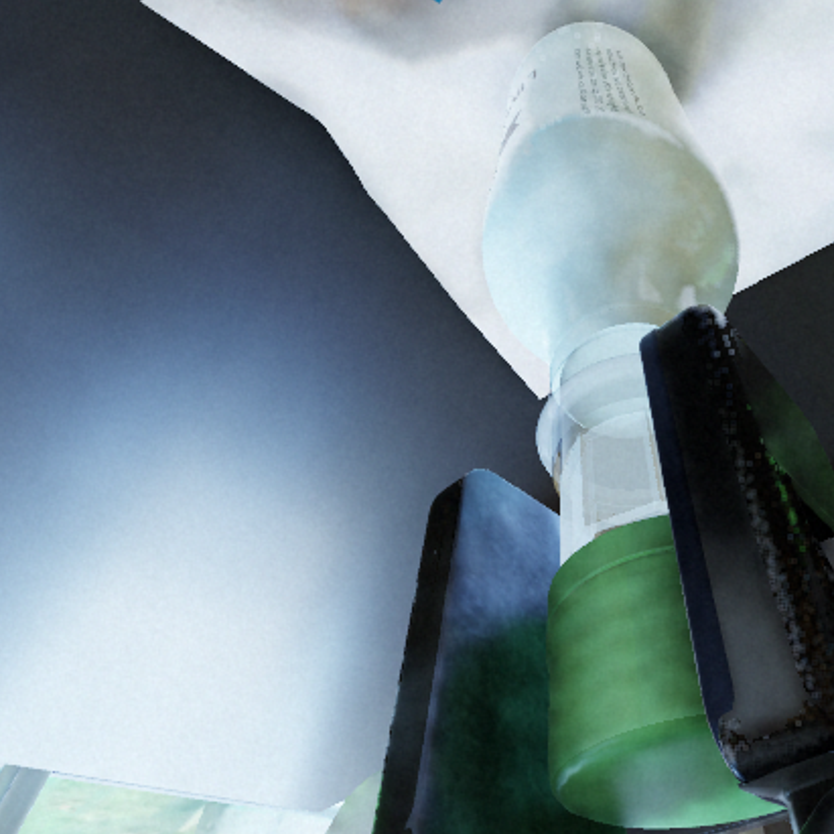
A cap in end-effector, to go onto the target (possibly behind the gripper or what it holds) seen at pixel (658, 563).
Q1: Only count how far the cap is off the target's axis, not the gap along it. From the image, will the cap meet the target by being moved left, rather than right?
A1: Yes
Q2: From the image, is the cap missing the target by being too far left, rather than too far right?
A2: No
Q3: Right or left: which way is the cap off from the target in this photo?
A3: It's off to the right.
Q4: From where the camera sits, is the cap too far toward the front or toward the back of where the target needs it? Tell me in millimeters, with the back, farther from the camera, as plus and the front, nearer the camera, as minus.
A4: -2 mm
